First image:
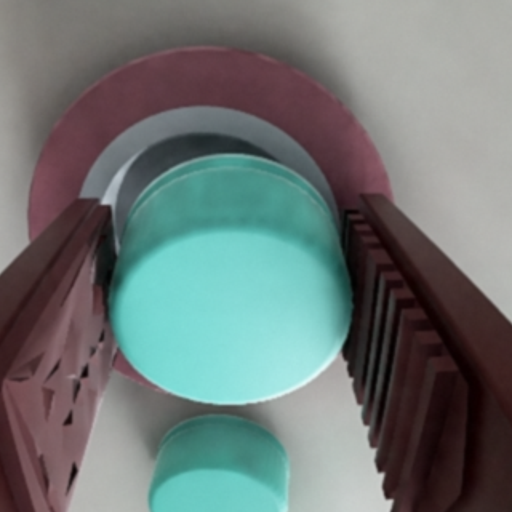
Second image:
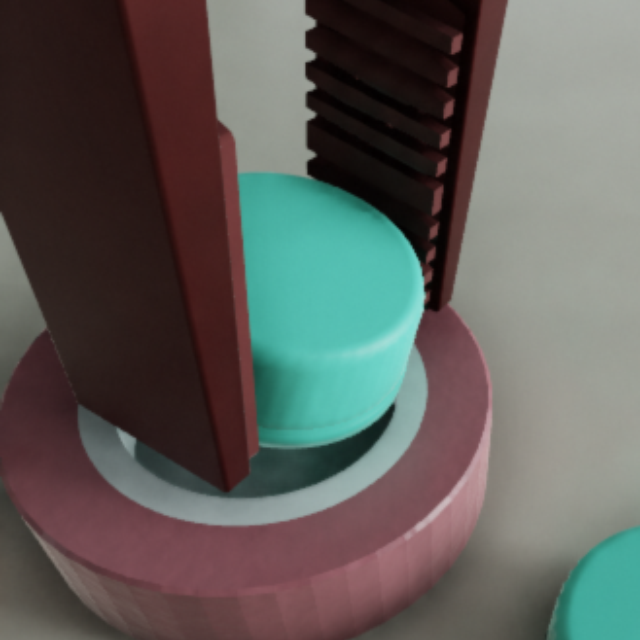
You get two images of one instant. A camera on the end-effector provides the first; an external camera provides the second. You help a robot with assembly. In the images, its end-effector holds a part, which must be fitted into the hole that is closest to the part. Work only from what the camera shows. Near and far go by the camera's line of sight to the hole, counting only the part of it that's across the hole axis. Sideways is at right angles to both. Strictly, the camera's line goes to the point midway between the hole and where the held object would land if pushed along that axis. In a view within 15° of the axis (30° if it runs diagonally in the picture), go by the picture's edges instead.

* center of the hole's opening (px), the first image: (204, 243)
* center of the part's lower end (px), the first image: (230, 254)
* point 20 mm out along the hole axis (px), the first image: (183, 295)
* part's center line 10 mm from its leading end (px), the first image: (230, 293)
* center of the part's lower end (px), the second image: (281, 346)
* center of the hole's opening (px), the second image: (261, 388)
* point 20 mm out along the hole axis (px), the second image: (235, 278)
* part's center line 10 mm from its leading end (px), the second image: (289, 297)
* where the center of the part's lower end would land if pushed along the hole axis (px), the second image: (285, 368)
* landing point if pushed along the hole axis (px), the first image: (232, 244)
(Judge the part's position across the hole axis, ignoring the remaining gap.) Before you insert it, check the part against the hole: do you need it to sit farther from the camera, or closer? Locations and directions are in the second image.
Closer
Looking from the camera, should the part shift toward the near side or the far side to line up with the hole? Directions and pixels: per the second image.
Near side
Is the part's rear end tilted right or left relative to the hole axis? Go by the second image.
right
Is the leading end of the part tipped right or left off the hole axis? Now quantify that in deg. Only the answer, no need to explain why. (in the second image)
left, 12°
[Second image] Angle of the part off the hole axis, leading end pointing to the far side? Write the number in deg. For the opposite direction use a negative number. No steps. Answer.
7
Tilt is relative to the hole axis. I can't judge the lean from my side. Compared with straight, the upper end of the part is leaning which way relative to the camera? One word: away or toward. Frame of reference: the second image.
toward
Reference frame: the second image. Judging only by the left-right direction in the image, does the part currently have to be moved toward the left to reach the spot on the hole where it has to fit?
Yes
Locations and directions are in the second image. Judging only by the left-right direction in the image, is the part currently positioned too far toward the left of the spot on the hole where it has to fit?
No
